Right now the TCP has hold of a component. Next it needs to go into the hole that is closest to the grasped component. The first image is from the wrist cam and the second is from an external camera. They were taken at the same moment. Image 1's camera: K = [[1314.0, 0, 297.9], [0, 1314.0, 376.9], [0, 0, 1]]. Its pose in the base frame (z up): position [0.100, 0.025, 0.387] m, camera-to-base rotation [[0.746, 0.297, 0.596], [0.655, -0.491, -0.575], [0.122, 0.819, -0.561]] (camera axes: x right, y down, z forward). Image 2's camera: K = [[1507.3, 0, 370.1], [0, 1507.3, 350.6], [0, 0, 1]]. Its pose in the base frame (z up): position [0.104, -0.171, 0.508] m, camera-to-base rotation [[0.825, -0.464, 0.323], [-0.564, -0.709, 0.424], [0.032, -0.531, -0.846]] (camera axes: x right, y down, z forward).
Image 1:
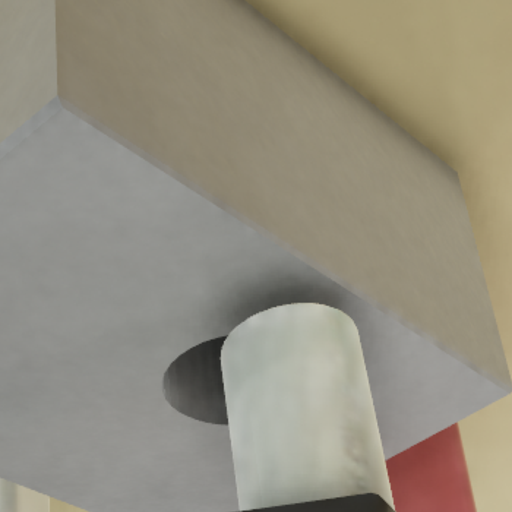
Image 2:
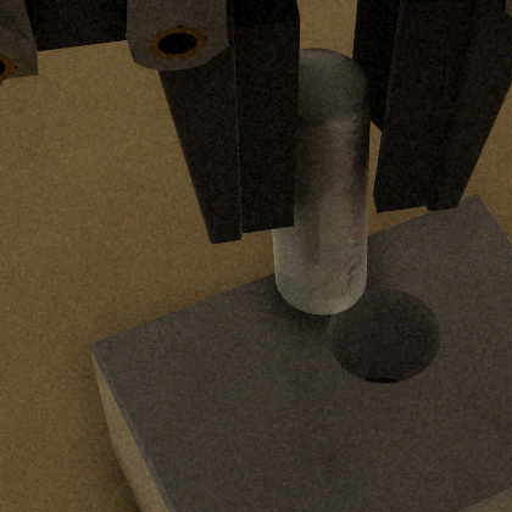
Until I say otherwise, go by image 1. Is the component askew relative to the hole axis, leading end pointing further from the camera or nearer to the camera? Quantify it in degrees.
0°

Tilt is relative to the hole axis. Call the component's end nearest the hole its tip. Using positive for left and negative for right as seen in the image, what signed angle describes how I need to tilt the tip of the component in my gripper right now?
-2°

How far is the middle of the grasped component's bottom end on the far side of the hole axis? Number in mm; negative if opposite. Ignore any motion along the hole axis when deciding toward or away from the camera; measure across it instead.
-11.8

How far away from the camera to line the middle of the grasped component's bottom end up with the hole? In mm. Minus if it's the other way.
11.8
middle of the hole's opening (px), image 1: (241, 381)
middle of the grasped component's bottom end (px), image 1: (287, 336)
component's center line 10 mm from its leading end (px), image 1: (301, 413)
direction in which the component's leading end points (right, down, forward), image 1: [-0.15, -0.81, 0.56]
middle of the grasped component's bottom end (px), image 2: (320, 283)
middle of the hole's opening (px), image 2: (384, 334)
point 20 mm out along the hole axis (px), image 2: (389, 263)
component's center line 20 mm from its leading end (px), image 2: (321, 205)
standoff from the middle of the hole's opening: 3.0 mm
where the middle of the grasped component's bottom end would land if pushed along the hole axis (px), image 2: (320, 293)
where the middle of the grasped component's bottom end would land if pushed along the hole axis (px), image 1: (284, 313)

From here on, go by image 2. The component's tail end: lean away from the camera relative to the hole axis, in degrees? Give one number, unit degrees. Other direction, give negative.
2
